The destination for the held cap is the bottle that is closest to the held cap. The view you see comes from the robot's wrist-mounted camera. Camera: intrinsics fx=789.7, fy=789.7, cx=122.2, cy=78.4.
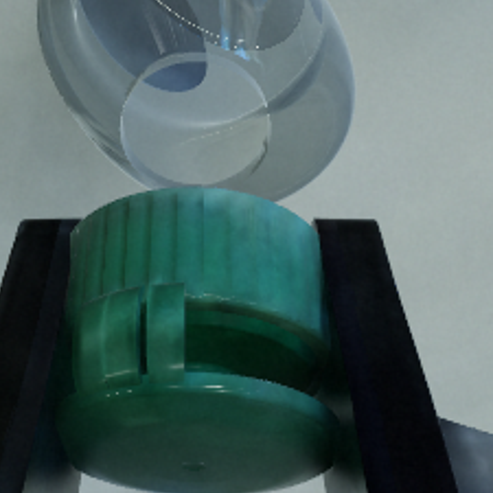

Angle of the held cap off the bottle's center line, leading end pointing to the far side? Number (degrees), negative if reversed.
-24.0

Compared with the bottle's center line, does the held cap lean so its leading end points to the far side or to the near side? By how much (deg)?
near side, 24.0 degrees

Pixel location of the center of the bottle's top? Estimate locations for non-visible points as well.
(194, 120)

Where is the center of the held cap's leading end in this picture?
(193, 263)

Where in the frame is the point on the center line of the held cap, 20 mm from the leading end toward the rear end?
(194, 444)

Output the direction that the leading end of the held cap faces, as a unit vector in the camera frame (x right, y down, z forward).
[0.06, -0.72, 0.69]

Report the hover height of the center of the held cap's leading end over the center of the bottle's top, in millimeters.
38.8 mm

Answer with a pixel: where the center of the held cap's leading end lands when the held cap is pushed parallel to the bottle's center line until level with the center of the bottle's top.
(196, 120)

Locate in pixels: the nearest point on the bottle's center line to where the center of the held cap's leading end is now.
(191, 262)
